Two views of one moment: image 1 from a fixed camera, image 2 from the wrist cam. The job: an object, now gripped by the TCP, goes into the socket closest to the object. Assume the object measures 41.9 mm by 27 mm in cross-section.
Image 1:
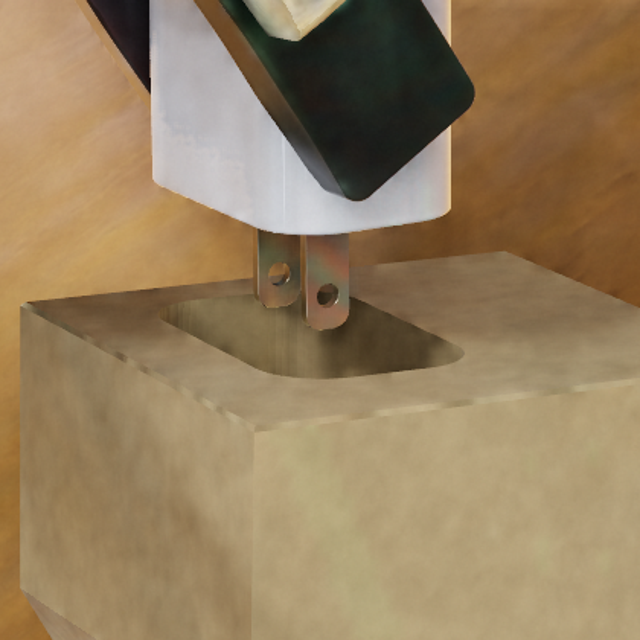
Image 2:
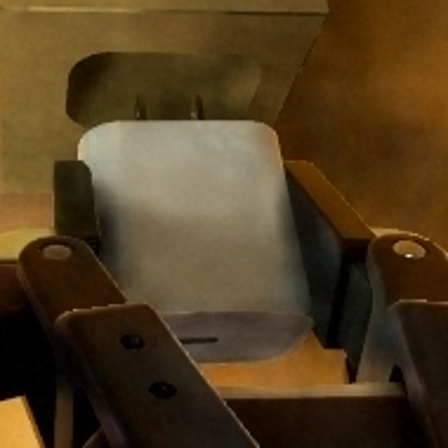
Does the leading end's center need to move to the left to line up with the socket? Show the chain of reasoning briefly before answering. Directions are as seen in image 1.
Leading end at [301, 316], socket at [309, 333]
Gap along the axis ≈ 2.0 mm
Pushed straight in, it lands at [300, 331]
Its miss has a component of 8.3 px to the left
Scale that way ≈ 7.8 px/mm
Offset = 8.3 / 7.8 = 1.1 mm
Answer: No

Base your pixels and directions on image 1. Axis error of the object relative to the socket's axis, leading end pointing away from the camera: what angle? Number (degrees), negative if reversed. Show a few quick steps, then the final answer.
Leading end at [301, 316]
10 mm back along its center line: [300, 241]
If it were straight, that would be at [302, 240]
The difference has a component of 0.4 px nearer to the camera
At about 1.78 px/mm, that's 0.4 / 1.78 = 0.2 mm
Its back end leans asin(0.2 / 10) = 1° that way, so its leading end points further from the camera
Answer: +1

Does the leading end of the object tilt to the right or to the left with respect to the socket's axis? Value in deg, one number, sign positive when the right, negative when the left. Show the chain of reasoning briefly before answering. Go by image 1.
Leading end at [301, 316]
10 mm back along its center line: [300, 241]
If it were straight, that would be at [302, 240]
The difference has a component of 2.0 px to the left
At about 7.83 px/mm, that's 2.0 / 7.83 = 0.3 mm
Its back end leans asin(0.3 / 10) = 2° that way, so its leading end points to the right
Answer: +2

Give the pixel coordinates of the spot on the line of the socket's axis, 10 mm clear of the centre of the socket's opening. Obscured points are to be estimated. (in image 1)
[310, 257]

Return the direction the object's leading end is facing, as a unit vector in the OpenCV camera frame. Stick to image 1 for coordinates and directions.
[0.00, 0.96, 0.27]

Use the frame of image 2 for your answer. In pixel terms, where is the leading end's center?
[167, 98]

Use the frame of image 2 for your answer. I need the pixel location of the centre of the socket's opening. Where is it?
[161, 93]

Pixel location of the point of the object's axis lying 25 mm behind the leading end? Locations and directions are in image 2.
[178, 192]

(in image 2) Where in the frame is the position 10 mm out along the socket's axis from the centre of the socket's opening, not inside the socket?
[165, 129]

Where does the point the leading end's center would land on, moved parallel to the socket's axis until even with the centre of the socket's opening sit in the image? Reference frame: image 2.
[166, 91]

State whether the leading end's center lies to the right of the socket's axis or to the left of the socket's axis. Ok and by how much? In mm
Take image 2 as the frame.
1.2 mm right

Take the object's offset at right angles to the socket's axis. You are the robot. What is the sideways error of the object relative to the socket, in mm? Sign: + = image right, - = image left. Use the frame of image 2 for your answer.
+1.2 mm
